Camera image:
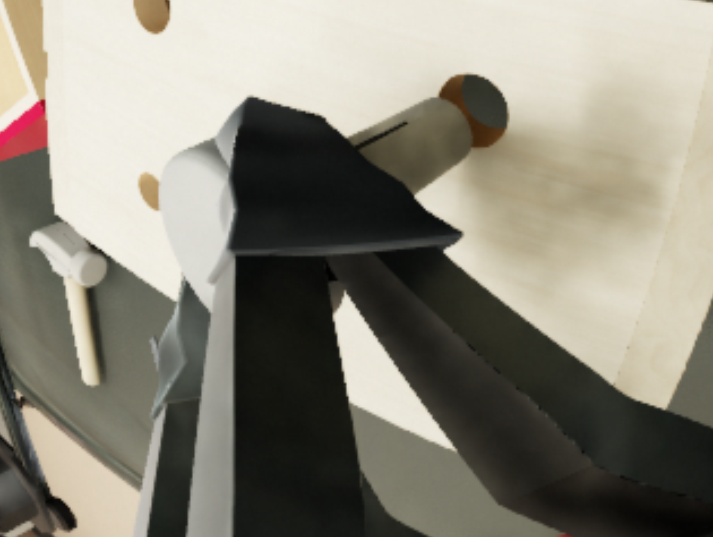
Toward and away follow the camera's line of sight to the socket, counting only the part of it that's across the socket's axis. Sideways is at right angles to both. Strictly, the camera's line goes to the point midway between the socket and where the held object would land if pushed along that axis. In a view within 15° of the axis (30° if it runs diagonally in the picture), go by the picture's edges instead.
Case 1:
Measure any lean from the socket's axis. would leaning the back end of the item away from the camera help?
no
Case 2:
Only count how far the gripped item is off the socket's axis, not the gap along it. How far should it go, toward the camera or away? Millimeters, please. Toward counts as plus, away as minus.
+6.1 mm
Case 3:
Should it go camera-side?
Yes.
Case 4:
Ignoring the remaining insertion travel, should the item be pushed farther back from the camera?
No.
